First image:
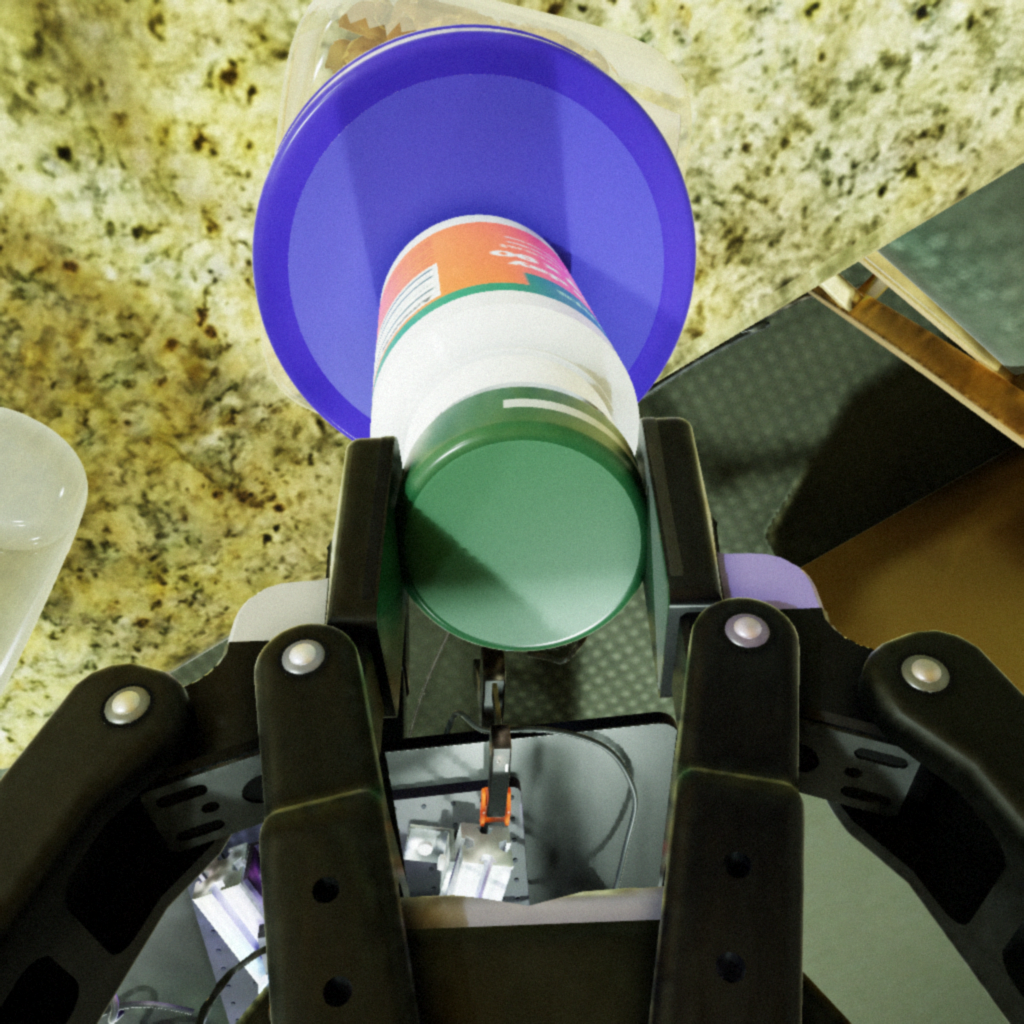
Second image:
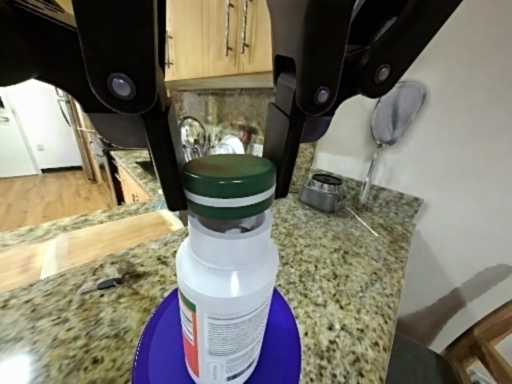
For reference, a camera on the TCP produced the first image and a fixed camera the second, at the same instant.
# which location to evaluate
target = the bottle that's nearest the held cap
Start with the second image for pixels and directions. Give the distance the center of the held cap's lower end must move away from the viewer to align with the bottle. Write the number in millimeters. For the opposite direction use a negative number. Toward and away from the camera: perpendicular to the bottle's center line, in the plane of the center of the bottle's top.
-1.7

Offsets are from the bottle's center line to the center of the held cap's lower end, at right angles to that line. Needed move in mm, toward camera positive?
1.7 mm

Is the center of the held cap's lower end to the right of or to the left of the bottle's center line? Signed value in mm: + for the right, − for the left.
-0.7

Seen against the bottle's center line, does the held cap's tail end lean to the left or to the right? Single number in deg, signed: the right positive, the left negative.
-5

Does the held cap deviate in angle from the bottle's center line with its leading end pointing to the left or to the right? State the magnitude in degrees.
5° right

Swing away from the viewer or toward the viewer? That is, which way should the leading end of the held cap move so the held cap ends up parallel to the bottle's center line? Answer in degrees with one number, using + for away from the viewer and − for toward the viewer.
-1

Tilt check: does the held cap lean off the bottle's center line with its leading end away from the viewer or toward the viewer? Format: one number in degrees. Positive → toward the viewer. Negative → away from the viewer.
-1

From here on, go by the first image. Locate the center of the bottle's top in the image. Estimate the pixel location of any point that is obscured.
(518, 489)

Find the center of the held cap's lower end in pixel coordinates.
(520, 500)

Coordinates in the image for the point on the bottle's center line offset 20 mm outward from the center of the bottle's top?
(532, 549)

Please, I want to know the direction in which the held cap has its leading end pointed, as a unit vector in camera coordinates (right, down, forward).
[-0.01, -0.47, 0.88]

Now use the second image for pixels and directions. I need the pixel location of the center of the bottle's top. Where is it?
(232, 212)

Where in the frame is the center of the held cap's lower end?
(231, 195)

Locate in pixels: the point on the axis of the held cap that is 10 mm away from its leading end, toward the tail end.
(230, 174)

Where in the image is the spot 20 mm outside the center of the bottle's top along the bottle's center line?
(234, 170)

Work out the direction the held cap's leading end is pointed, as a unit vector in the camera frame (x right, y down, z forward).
[-0.02, 0.91, 0.42]

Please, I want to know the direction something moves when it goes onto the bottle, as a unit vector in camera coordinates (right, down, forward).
[-0.11, 0.91, 0.40]

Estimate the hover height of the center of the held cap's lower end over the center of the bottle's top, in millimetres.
7.6

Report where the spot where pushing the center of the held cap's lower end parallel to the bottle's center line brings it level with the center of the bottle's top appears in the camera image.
(230, 210)

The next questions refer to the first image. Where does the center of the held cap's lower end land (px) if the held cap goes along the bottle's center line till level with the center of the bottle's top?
(515, 479)

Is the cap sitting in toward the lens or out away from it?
in

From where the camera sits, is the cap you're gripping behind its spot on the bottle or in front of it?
In front
